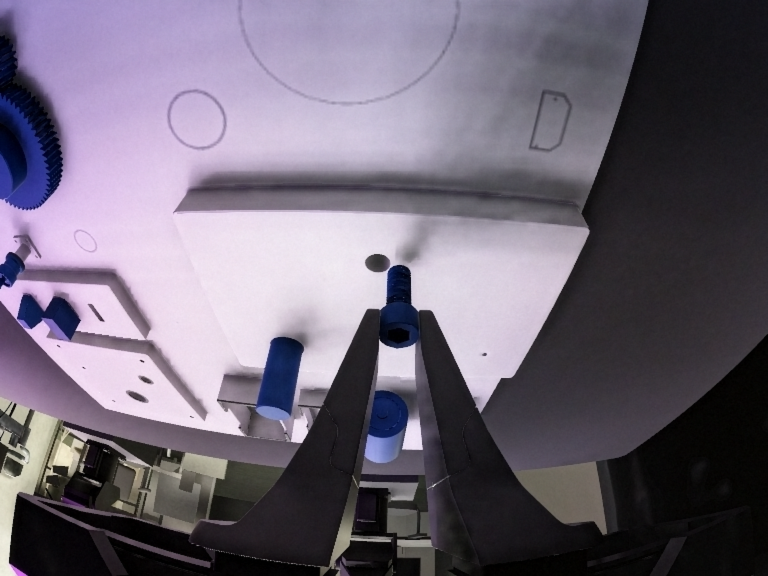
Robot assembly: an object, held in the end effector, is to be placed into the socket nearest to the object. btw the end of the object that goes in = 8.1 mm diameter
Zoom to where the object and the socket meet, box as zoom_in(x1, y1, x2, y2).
zoom_in(340, 250, 460, 370)
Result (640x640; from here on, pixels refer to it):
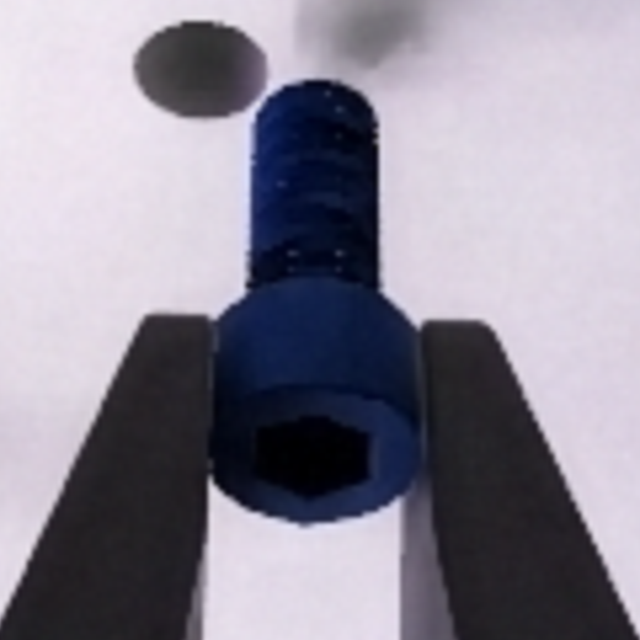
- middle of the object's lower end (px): (315, 121)
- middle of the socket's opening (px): (202, 72)
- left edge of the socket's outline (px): (135, 69)
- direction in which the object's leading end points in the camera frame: [0.03, -0.69, 0.73]
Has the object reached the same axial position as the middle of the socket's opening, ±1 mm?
no
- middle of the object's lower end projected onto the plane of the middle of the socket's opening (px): (315, 69)
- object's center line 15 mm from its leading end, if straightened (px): (313, 298)
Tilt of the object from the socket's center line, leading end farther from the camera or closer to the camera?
farther
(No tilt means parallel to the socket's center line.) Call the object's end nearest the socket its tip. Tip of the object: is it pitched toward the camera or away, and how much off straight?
Away, 4.4°
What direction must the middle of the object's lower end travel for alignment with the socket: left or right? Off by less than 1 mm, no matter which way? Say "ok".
left
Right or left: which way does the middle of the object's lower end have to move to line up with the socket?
left
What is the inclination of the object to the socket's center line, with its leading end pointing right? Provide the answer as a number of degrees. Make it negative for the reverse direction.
0.0
